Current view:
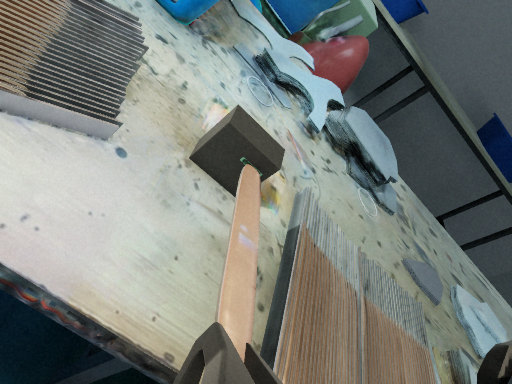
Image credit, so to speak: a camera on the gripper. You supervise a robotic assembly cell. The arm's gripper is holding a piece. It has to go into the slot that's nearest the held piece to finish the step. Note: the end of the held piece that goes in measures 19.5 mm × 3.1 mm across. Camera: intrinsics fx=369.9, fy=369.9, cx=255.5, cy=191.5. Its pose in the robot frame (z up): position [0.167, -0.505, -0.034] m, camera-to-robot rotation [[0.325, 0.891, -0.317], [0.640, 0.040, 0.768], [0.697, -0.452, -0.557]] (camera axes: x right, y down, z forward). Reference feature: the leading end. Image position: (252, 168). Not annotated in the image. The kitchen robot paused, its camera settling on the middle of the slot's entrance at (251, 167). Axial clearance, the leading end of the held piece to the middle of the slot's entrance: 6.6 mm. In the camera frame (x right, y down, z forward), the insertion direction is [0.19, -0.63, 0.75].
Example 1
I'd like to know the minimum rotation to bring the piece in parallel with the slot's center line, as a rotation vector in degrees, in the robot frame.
[10, 11, 2]
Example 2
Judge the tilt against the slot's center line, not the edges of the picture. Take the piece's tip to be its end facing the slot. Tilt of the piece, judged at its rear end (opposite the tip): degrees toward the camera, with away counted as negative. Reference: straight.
13.8°
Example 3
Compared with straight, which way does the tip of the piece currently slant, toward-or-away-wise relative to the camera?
Away from the camera
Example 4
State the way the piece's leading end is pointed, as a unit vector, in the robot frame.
[-0.69, 0.68, -0.25]
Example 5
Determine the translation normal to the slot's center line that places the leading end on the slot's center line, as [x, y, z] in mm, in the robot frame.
[0.7, 0.8, -4.2]
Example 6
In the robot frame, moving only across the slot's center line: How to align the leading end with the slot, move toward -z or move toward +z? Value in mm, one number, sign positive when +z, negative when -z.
-4.2
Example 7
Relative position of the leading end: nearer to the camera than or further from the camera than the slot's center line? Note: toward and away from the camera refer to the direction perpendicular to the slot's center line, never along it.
Nearer
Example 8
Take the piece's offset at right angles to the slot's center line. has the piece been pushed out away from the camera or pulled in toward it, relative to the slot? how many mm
pulled in toward the camera, 4.1 mm
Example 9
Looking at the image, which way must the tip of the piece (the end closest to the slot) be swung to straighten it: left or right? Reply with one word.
right
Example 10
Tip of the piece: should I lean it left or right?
Right.
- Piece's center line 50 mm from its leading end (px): (249, 196)
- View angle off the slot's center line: 37.9°
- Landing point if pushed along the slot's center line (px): (253, 164)
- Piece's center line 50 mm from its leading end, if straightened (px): (239, 206)
